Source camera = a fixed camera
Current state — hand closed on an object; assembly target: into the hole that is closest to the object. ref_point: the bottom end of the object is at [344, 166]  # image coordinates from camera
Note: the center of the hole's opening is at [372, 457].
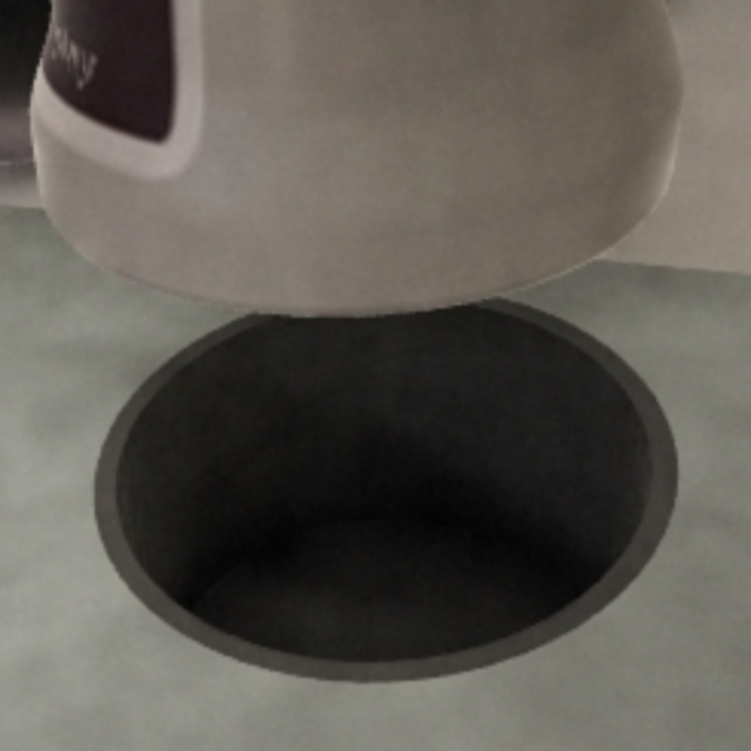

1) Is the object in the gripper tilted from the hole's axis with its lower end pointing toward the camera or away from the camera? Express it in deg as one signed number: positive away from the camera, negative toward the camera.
-7
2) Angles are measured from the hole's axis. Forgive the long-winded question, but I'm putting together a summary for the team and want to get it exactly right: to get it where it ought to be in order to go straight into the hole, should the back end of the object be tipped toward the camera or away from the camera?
Toward
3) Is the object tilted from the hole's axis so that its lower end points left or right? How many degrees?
Left, 4 degrees
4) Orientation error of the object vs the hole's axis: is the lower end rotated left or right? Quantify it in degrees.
Left, 4 degrees
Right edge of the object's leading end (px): [668, 154]
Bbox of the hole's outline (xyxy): [116, 298, 651, 661]
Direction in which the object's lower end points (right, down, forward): [0.10, 0.77, 0.63]
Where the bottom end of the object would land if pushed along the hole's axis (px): [359, 460]
